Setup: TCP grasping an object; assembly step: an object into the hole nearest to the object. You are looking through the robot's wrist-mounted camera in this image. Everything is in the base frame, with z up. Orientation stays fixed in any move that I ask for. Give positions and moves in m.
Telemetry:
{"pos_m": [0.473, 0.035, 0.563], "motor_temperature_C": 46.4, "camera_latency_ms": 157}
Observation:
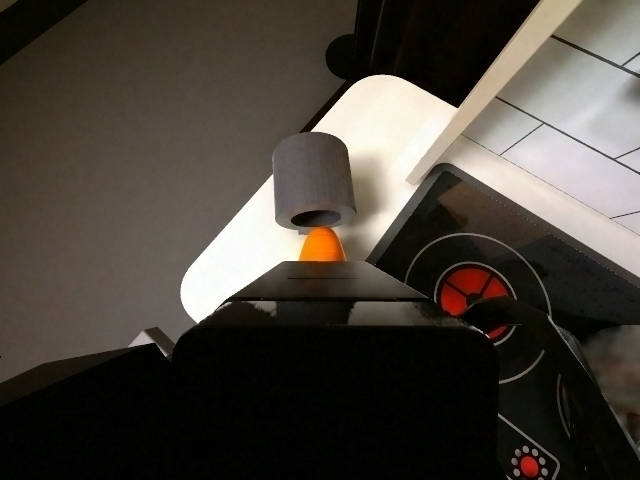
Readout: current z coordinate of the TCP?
0.563 m

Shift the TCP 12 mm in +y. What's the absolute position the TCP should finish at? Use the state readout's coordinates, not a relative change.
[0.473, 0.047, 0.563]
